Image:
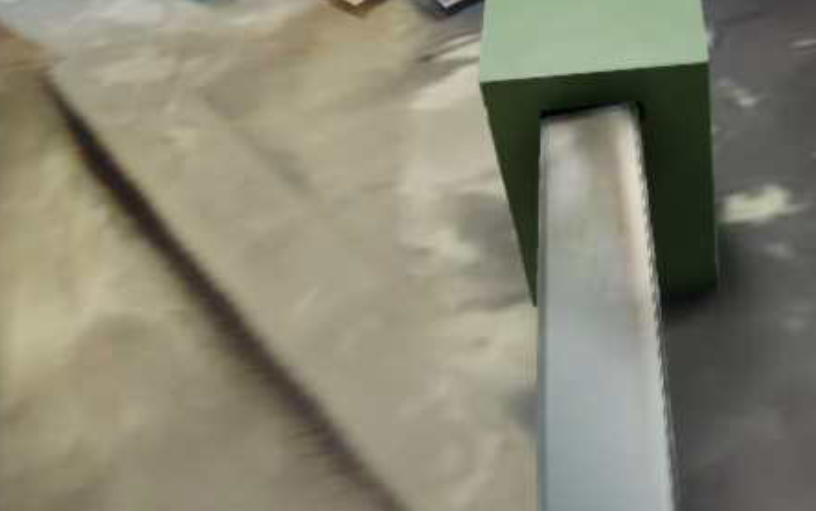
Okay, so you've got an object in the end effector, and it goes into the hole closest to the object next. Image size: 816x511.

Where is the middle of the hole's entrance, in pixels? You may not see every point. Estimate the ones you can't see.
(591, 116)

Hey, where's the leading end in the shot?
(589, 116)

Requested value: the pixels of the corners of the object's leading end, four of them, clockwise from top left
(539, 118), (635, 101), (640, 115), (544, 132)

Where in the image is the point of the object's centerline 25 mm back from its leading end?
(595, 235)

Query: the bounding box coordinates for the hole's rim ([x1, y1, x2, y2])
[534, 100, 646, 132]

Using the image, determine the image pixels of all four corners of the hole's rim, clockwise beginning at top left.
(534, 110), (644, 100), (646, 122), (538, 132)

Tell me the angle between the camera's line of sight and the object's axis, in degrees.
52

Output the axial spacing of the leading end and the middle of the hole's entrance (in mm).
1.5

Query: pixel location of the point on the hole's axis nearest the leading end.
(591, 122)

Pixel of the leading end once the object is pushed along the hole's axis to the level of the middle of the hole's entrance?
(589, 110)

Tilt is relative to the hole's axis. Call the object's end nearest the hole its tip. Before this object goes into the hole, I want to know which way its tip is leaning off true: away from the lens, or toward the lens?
Toward the lens

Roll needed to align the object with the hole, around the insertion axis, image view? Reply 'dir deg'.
cw 7

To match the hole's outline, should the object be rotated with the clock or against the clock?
with

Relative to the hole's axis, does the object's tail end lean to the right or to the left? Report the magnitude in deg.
1° right

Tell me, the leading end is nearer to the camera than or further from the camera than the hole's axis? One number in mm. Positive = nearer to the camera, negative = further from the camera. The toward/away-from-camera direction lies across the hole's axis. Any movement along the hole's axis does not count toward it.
+1.7

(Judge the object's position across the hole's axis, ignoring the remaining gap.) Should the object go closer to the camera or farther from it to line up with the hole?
Farther
